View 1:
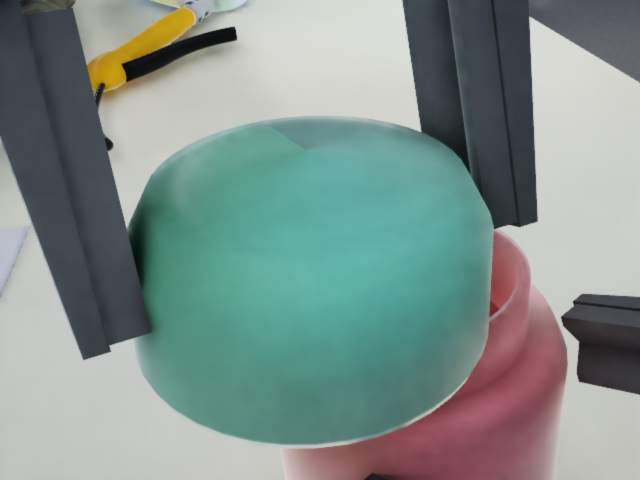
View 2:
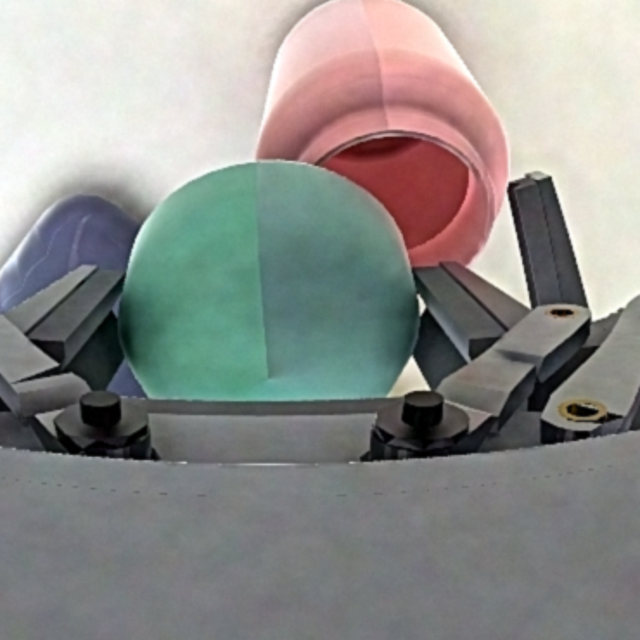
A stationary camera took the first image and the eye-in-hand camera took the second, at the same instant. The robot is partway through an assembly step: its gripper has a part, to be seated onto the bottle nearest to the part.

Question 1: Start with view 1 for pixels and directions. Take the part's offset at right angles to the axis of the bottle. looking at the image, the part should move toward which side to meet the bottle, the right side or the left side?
the right side
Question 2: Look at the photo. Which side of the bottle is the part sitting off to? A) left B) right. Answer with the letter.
A
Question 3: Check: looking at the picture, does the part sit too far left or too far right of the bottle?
Too far left
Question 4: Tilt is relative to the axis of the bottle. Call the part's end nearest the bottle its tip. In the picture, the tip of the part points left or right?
left
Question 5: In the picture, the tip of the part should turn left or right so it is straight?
right
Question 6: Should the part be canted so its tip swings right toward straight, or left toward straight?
Right
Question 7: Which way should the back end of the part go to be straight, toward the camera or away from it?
Toward the camera, by 2°.
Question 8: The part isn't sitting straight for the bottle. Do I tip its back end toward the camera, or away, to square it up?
Toward
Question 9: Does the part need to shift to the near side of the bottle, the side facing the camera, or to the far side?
far
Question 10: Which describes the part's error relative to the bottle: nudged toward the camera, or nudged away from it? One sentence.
It's nudged toward the camera.
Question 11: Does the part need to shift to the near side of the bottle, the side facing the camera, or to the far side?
far
